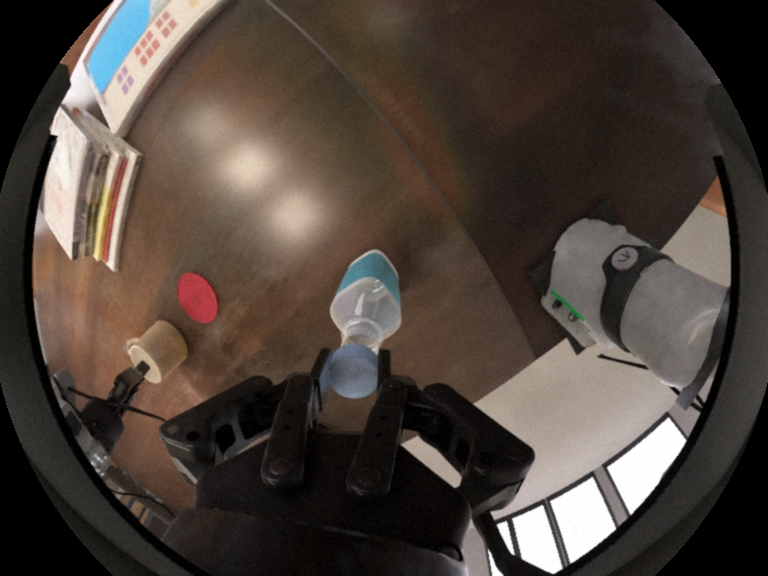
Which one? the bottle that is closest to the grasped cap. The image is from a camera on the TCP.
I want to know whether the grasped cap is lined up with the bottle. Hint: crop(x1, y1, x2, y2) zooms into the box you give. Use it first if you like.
crop(310, 310, 410, 410)
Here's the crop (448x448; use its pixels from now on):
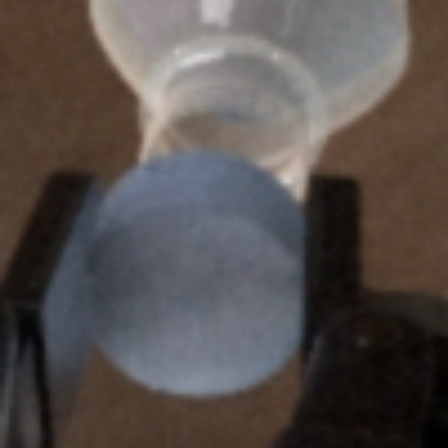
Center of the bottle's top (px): (223, 175)
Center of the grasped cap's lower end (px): (203, 249)
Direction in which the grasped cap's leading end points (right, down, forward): [-0.02, -0.19, 0.98]
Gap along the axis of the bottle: 24.1 mm
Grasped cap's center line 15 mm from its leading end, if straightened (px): (190, 320)
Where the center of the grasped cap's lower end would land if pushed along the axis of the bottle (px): (220, 152)
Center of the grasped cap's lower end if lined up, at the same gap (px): (206, 272)
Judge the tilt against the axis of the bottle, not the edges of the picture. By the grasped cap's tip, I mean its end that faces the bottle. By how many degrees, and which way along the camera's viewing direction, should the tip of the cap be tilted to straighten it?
12° toward the camera
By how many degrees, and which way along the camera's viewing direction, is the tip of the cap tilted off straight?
12° away from the camera
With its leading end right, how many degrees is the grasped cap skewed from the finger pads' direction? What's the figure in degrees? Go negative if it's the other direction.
-1
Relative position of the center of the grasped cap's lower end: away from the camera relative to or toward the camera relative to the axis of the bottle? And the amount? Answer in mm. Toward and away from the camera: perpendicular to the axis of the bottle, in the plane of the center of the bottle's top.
Toward, 4.3 mm
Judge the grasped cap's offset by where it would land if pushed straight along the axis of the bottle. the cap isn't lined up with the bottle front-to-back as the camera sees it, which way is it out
forward, toward the camera
